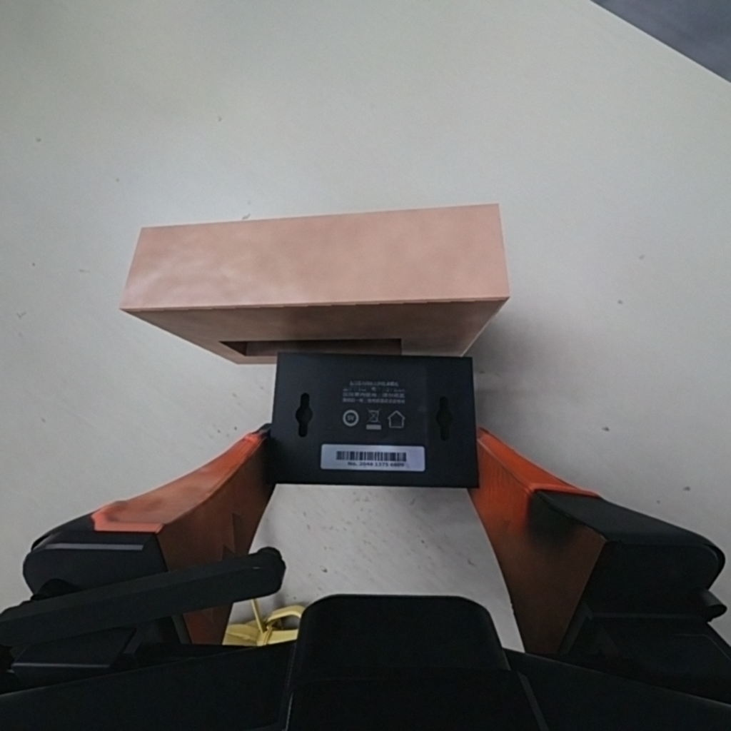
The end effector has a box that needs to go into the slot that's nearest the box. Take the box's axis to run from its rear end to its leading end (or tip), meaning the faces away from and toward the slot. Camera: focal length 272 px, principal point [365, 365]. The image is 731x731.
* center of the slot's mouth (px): [314, 348]
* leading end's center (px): [374, 360]
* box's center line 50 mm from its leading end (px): [371, 474]
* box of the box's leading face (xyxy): [277, 351, 472, 366]
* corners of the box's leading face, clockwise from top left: [277, 351], [472, 356], [454, 366], [291, 362]
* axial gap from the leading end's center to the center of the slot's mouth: 5.8 mm
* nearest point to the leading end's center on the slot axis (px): [313, 360]
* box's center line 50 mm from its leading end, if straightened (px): [372, 475]
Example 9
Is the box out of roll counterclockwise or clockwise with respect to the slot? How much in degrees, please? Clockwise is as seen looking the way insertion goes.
clockwise, 7°
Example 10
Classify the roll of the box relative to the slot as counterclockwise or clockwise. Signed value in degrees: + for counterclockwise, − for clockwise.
-7
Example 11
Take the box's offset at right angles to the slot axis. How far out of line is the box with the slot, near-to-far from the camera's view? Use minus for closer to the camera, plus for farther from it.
-5.1 mm
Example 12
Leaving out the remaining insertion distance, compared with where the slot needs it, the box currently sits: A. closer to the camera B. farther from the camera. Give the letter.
A
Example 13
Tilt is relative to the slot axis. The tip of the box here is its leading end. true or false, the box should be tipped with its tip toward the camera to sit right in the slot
false
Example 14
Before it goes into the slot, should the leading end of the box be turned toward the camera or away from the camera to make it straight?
away
